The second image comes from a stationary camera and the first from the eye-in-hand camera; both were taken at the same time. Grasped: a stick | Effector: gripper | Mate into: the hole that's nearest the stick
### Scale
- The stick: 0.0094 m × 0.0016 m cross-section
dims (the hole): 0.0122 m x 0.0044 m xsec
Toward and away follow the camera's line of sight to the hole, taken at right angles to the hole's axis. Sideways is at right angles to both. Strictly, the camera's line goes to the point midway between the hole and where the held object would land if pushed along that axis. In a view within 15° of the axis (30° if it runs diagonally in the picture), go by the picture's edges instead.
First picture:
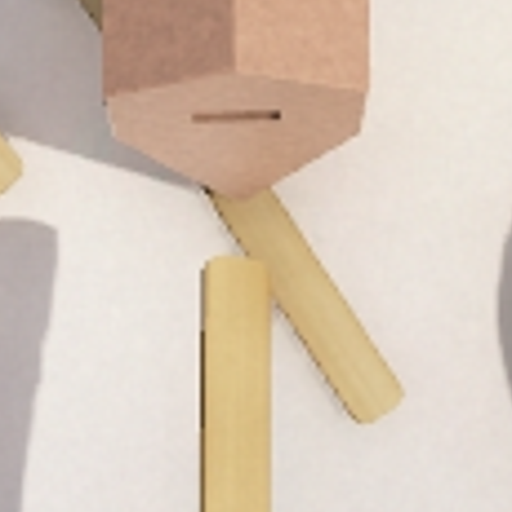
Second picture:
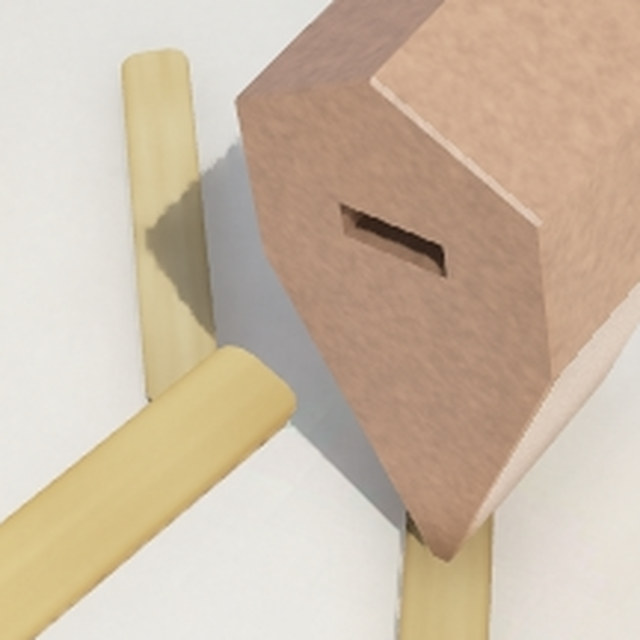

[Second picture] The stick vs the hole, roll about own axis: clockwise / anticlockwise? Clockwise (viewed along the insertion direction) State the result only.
clockwise
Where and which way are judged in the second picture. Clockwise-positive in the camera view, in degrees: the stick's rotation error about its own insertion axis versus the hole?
22°
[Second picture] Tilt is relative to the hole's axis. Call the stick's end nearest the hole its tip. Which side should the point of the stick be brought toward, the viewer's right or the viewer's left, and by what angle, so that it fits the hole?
The viewer's left, 6°
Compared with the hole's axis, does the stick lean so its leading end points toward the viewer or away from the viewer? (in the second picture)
away
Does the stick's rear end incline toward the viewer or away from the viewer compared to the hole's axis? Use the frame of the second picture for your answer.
toward
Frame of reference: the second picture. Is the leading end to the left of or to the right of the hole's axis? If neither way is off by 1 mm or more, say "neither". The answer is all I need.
neither
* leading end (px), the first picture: (236, 258)
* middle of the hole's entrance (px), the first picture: (236, 116)
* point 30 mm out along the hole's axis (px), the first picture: (237, 330)
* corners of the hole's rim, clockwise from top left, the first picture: (191, 113), (281, 111), (280, 120), (192, 122)
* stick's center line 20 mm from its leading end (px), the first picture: (235, 396)
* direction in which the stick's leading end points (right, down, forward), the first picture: [0.02, -0.97, 0.26]
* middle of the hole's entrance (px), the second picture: (392, 240)
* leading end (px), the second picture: (267, 374)
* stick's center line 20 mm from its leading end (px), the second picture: (127, 489)
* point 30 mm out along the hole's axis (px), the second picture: (203, 446)
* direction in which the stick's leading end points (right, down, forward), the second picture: [0.61, -0.51, 0.61]
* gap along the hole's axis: 20 mm
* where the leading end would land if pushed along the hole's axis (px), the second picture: (391, 239)
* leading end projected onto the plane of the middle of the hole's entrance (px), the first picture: (235, 116)
